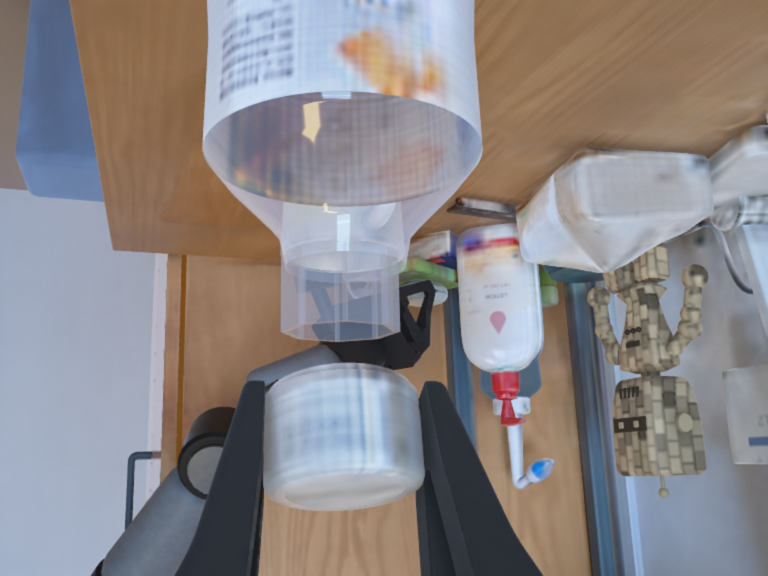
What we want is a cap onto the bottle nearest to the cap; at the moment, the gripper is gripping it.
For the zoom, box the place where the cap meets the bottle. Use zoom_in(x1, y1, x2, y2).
zoom_in(160, 256, 480, 576)
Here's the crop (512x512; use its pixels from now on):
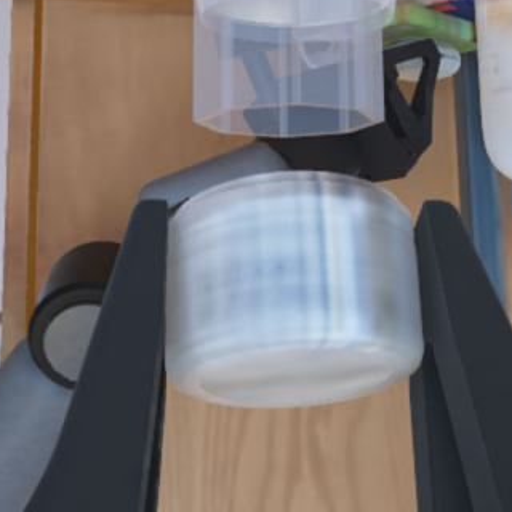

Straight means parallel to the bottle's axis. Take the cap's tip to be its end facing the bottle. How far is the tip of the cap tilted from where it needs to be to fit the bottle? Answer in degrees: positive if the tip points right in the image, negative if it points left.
-2°

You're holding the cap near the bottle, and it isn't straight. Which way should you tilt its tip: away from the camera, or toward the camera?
toward

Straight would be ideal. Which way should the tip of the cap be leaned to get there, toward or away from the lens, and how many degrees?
Toward the lens, 17°

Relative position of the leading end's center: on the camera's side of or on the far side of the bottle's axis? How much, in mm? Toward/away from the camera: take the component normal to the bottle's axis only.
Camera's side, 6 mm

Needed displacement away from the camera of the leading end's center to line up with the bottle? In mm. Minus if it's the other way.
6
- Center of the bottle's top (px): (289, 121)
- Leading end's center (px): (287, 215)
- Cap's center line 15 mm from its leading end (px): (294, 339)
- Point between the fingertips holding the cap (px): (293, 219)
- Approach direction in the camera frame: [-0.03, -0.97, 0.24]
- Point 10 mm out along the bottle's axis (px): (290, 200)
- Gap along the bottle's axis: 13 mm
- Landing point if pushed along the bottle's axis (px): (286, 112)
